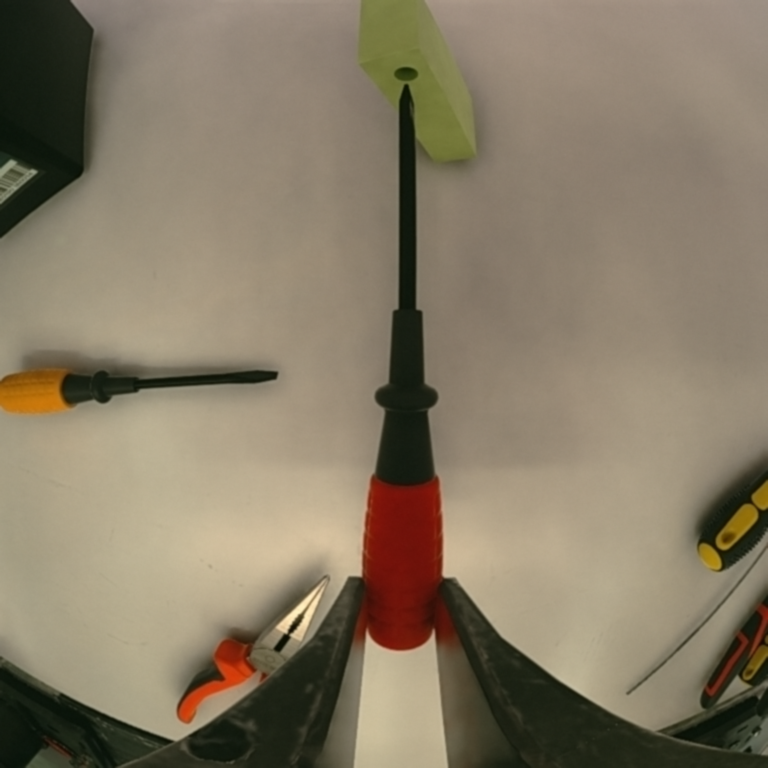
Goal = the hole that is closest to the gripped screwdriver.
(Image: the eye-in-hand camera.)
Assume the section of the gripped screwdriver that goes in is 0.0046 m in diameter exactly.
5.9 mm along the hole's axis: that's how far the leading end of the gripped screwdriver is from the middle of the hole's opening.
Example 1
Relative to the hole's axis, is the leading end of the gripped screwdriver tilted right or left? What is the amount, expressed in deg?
0°

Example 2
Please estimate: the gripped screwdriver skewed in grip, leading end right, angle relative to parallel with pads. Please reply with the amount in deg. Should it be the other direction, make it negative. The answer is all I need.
0

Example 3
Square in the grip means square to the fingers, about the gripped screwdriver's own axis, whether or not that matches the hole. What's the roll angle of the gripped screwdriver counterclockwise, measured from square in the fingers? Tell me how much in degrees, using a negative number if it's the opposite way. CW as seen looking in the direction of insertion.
+22

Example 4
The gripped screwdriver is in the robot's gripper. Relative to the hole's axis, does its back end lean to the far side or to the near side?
far side

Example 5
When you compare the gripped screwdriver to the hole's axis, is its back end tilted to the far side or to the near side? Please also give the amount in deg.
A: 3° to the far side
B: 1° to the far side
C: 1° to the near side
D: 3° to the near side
A

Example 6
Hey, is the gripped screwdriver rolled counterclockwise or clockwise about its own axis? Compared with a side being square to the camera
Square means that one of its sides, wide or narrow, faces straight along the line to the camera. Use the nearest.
counterclockwise

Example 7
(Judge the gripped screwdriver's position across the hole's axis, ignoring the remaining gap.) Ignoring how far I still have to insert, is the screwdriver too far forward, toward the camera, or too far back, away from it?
It's too far forward.
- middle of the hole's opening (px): (406, 74)
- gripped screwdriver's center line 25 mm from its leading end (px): (407, 158)
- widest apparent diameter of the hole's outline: 24 px
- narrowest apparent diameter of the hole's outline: 14 px
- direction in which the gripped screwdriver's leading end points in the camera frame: [0.01, -0.99, -0.12]
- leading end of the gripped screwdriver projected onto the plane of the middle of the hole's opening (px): (406, 70)
